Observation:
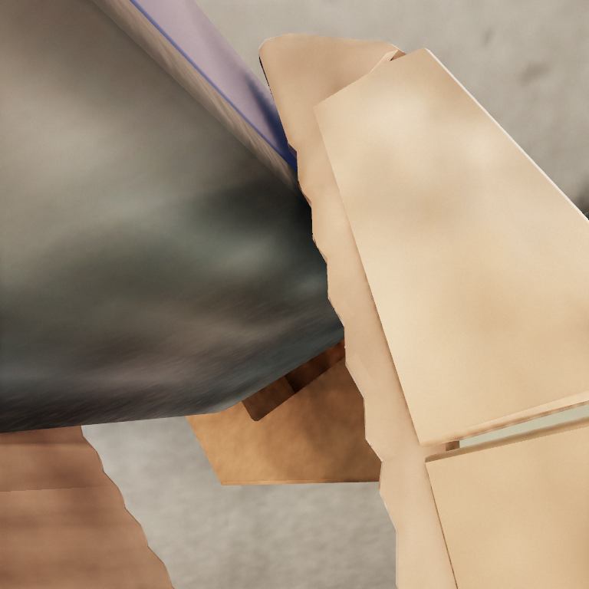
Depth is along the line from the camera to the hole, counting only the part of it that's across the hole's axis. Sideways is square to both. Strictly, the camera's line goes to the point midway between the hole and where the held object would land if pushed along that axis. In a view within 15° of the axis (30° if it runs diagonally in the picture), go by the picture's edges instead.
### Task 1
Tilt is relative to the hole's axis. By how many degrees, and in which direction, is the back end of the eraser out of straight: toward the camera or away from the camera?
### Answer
3.1°, toward the camera
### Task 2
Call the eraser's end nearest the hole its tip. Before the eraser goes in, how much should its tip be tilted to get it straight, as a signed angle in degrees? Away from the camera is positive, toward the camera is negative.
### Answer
-3.1°
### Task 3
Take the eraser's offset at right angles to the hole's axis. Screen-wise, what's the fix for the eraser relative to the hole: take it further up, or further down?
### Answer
Take it further up on the screen.
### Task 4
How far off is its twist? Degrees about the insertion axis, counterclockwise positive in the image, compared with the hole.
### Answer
-5.6
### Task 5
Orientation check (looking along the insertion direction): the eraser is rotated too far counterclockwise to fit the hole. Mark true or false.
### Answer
False
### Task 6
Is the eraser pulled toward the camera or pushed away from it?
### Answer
pushed
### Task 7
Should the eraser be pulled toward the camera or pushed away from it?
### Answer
pulled
